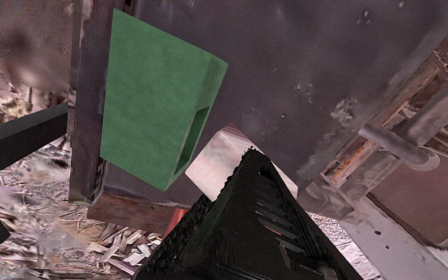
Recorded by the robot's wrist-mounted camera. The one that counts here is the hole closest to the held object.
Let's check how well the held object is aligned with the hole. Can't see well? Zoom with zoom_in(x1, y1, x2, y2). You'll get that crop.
zoom_in(120, 60, 260, 200)
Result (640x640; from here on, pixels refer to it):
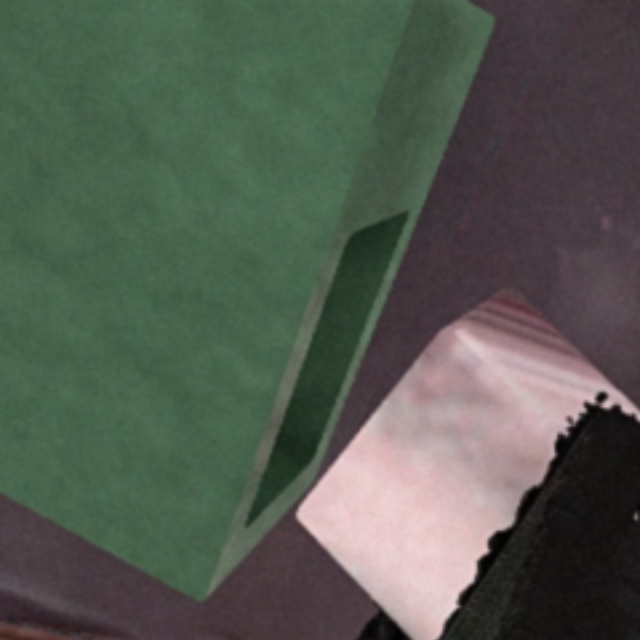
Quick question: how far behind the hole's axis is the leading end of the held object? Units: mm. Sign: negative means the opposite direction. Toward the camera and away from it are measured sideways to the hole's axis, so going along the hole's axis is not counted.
-0.7
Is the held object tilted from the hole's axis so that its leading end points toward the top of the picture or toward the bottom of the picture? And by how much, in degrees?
18 degrees up
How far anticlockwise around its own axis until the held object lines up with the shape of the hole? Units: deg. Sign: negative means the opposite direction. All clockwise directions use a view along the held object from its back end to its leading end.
-11
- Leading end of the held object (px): (395, 404)
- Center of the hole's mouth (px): (327, 369)
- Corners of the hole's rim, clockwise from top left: (349, 233), (411, 209), (312, 460), (242, 532)
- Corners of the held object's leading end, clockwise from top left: (439, 327), (511, 280), (365, 455), (289, 516)
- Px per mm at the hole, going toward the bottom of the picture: 5.7
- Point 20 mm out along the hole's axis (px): (427, 421)
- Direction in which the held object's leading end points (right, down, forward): [-0.71, -0.70, 0.08]
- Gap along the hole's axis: 13.6 mm
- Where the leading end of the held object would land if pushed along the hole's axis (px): (326, 369)
